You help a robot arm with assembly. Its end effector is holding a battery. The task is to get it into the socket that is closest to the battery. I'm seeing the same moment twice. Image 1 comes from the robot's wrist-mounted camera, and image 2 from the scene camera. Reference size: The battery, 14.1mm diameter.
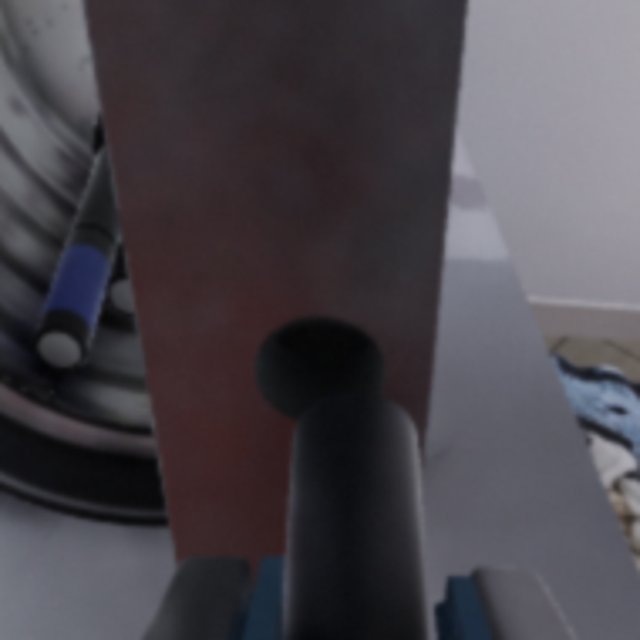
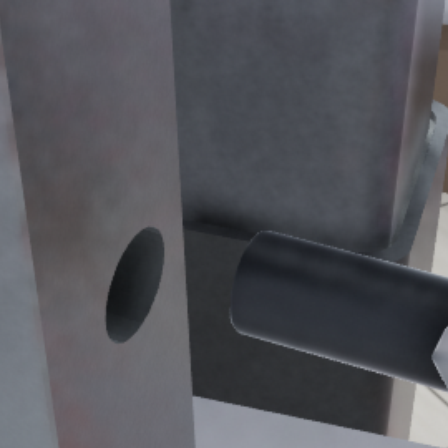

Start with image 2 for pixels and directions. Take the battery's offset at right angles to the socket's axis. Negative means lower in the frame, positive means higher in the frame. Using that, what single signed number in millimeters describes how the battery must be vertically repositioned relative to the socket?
-5.1 mm
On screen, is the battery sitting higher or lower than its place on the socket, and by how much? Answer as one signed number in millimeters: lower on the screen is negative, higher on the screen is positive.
+5.1 mm
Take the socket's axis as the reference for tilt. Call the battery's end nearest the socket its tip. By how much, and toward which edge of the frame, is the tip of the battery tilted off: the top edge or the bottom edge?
2° toward the bottom edge
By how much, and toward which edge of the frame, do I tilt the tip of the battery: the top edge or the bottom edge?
2° toward the top edge
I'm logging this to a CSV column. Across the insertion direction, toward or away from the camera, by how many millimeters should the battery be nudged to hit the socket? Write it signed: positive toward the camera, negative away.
1.2
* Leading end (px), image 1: [355, 431]
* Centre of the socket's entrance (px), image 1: [320, 373]
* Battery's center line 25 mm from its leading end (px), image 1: [354, 591]
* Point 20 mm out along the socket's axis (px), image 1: [313, 484]
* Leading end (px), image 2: [241, 278]
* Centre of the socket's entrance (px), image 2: [135, 284]
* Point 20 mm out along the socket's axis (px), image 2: [269, 327]
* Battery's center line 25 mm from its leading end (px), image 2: [417, 326]
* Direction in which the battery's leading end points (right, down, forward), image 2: [-0.93, -0.21, 0.31]
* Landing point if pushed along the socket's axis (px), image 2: [150, 250]
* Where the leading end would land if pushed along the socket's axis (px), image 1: [357, 357]
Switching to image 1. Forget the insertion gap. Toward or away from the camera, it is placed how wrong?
Too much toward the camera
